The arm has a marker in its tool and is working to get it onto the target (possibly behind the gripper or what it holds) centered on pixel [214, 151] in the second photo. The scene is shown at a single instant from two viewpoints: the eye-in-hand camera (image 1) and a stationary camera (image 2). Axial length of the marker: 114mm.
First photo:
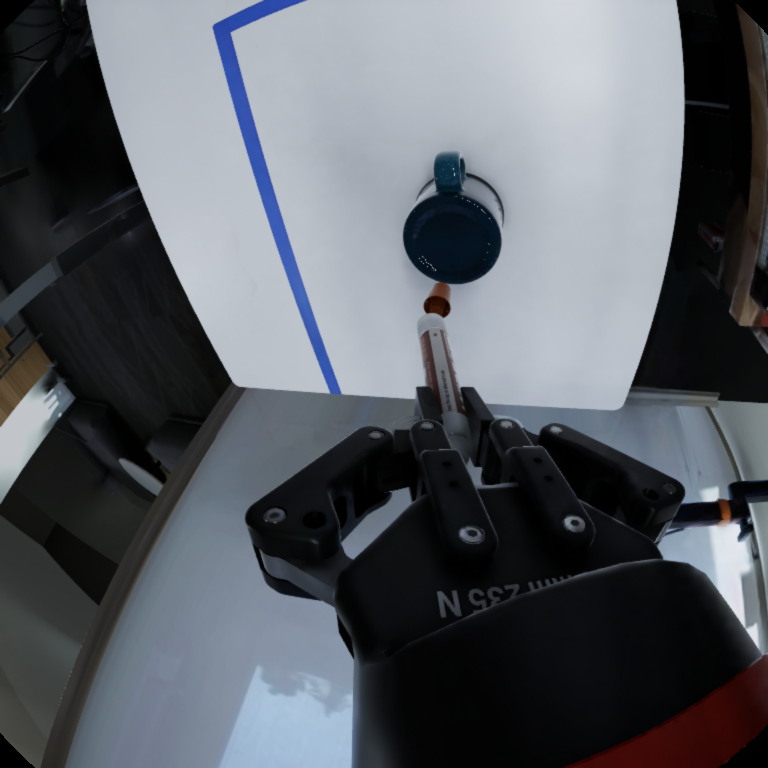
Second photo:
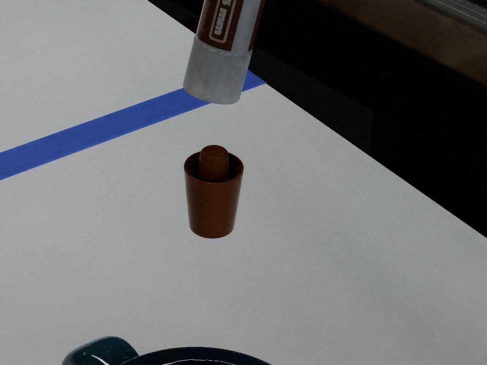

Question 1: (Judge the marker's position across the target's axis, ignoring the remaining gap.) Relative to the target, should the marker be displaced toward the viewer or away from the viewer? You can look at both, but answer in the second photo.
Toward the viewer

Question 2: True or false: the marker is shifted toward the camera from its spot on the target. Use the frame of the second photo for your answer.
False

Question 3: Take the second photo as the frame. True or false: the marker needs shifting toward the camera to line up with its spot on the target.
True

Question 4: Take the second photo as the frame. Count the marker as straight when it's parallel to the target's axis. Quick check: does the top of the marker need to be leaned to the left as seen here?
Yes.

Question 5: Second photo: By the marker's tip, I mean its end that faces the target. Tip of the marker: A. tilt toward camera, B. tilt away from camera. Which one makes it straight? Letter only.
B

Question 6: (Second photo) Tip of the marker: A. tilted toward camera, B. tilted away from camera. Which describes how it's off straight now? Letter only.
A

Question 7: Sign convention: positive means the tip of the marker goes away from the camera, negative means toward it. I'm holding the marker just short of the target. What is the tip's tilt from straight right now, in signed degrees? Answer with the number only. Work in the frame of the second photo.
-10

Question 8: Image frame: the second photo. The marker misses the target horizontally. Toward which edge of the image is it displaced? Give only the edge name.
left
